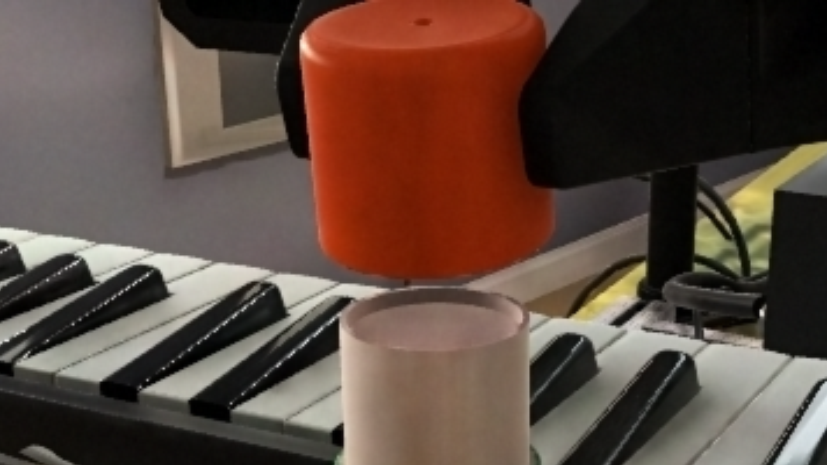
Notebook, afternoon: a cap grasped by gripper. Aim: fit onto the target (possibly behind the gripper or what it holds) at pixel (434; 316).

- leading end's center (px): (437, 232)
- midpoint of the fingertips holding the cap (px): (415, 141)
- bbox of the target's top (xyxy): [339, 285, 529, 351]
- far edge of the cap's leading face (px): (435, 190)
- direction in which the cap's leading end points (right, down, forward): [0.06, 0.87, 0.49]
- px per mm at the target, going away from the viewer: 2.9
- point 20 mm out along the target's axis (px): (431, 152)
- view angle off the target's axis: 70°
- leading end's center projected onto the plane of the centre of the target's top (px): (439, 348)
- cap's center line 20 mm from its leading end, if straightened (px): (433, 48)
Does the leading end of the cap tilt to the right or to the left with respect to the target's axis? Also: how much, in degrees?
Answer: right, 3°
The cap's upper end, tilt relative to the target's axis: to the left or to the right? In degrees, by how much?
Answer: left, 3°
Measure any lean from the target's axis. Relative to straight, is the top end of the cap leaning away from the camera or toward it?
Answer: It leans 5 degrees toward the camera.
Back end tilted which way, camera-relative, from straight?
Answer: Toward the camera.
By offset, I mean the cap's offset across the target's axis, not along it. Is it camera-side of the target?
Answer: Yes.
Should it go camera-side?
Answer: No.
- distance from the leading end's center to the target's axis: 11 mm
